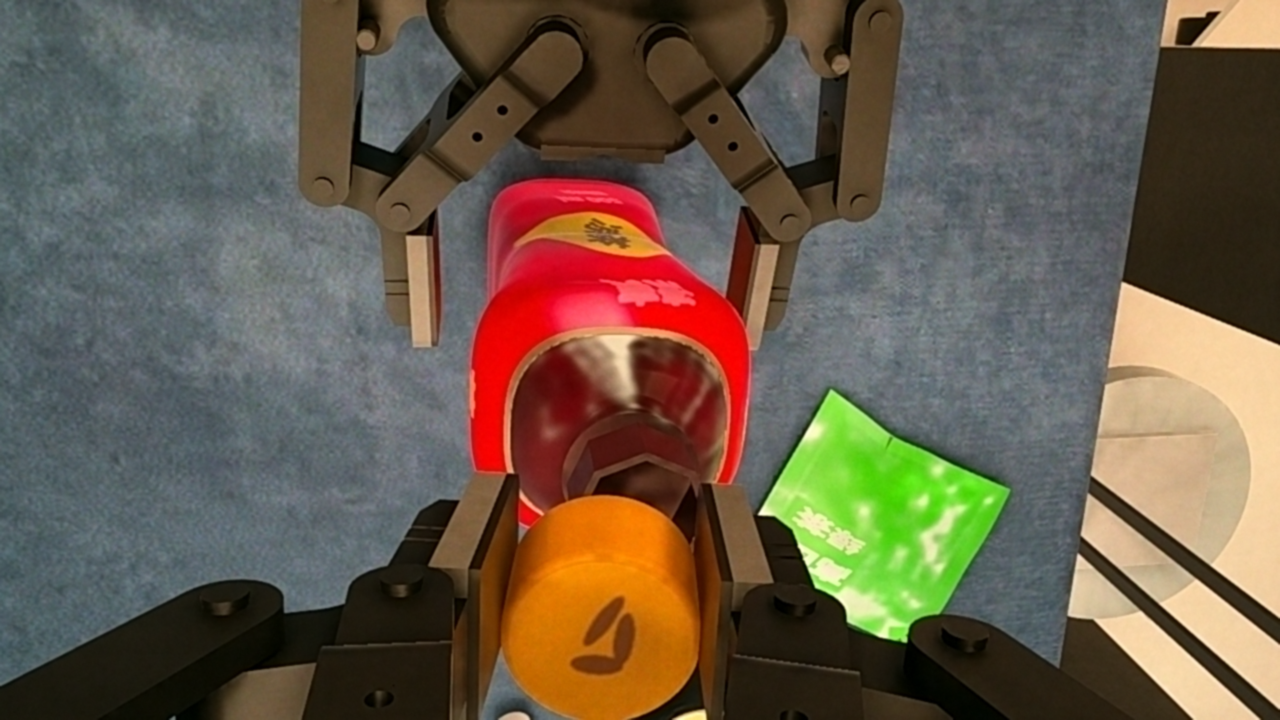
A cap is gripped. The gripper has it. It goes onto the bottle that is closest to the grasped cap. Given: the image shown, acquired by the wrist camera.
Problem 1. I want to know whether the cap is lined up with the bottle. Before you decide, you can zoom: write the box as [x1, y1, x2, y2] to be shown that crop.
[360, 290, 790, 720]
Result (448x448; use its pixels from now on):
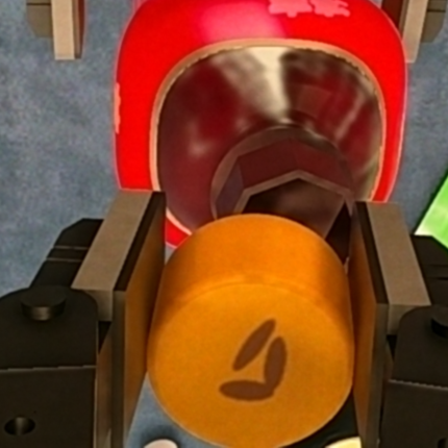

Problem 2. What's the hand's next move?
Tilt the cap's rear end 7° right, pivoting on its leading end. Shift the cap 8.5 mm right and 2.0 mm closer to the camera. Then guide it straight on.
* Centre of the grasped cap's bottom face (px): (254, 299)
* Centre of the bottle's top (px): (294, 237)
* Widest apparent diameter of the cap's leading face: 193 px
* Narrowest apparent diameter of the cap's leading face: 166 px
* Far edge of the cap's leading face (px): (272, 378)
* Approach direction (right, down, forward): [-0.12, -0.31, 0.94]
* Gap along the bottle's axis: 12.9 mm
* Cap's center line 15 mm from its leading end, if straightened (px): (263, 353)
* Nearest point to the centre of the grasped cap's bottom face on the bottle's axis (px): (304, 276)
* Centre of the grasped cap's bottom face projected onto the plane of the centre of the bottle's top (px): (247, 259)
